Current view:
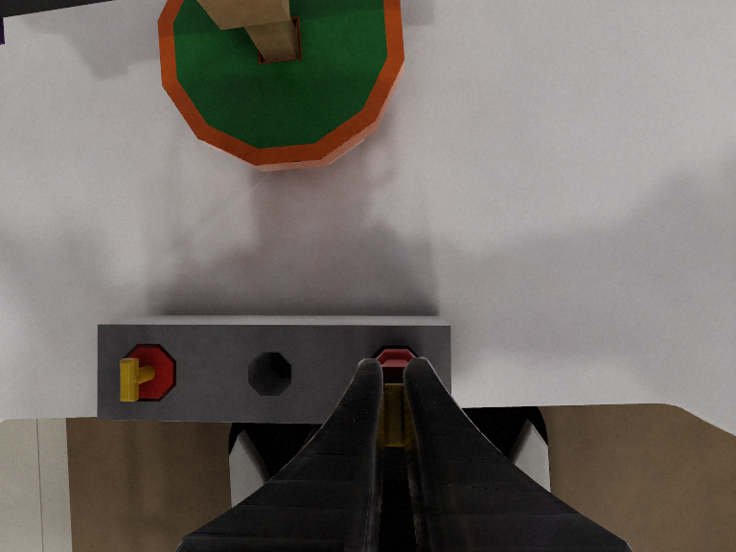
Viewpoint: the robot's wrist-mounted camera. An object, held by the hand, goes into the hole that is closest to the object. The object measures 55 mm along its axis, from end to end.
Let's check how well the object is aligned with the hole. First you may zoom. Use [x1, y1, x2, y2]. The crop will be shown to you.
[320, 290, 460, 430]
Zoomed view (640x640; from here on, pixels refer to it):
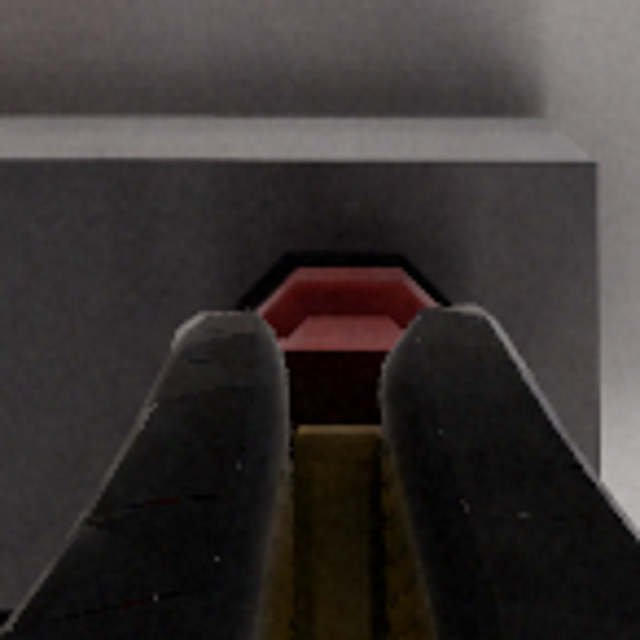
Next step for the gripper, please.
It's lined up and straight, so push it straight in.
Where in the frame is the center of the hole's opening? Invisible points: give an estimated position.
x=344, y=388
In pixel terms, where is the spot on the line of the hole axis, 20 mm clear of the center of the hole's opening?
x=342, y=448
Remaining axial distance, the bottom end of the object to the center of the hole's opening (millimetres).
Unclear when looking along the axis: about 0 to 9 mm. A look from the side would settle it.
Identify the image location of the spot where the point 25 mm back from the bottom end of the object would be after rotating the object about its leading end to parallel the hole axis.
x=350, y=468
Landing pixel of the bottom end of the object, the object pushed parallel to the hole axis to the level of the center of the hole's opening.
x=351, y=381
